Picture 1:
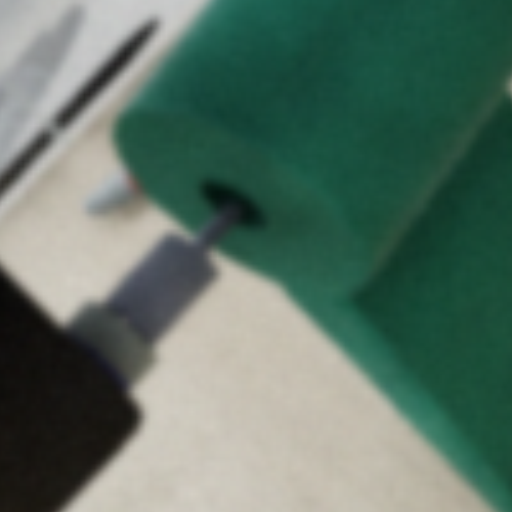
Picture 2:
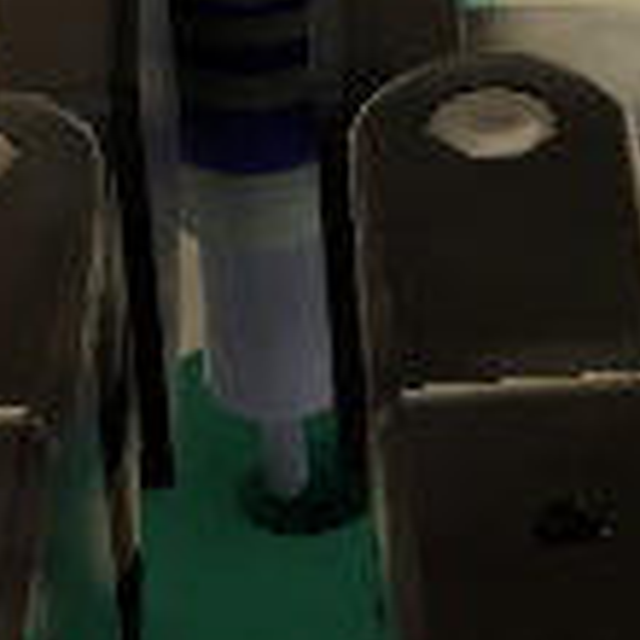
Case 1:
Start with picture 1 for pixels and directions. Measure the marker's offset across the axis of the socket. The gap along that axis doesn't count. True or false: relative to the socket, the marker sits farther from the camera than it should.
False
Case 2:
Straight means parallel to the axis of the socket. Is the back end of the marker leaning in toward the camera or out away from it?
away
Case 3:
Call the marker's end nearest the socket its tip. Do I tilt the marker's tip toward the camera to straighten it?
No.
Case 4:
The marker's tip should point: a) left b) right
a
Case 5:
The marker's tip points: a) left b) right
b
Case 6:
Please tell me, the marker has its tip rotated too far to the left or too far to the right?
Too far to the right.
